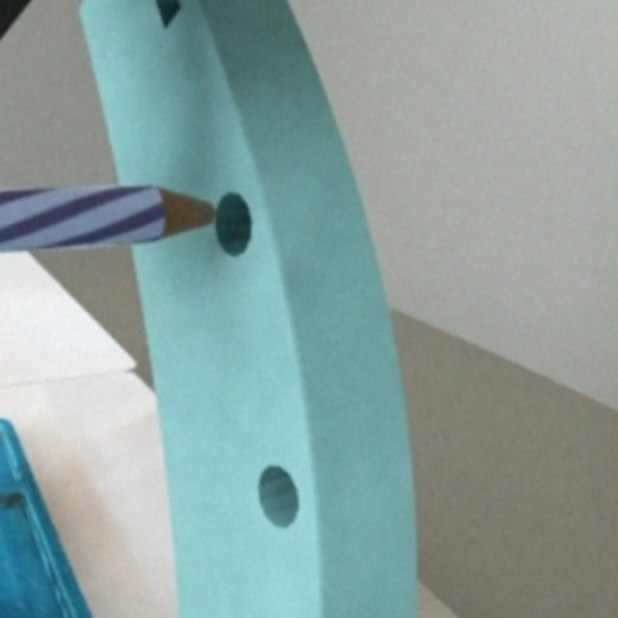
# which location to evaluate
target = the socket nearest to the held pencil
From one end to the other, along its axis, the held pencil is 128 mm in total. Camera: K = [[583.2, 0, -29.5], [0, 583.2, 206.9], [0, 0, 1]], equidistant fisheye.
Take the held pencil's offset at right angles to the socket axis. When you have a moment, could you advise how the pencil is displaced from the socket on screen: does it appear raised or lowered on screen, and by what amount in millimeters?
Raised, 1.8 mm

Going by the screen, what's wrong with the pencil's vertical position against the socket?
It's high

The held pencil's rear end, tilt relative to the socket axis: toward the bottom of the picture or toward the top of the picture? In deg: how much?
up, 1°

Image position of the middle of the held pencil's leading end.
(209, 212)

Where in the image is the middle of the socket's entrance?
(232, 224)

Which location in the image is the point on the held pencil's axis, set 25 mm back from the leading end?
(32, 221)

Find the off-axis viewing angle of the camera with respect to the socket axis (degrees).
55°

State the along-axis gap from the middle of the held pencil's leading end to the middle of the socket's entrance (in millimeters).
4.0 mm

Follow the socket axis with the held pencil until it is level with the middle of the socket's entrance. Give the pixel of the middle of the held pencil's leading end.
(233, 211)
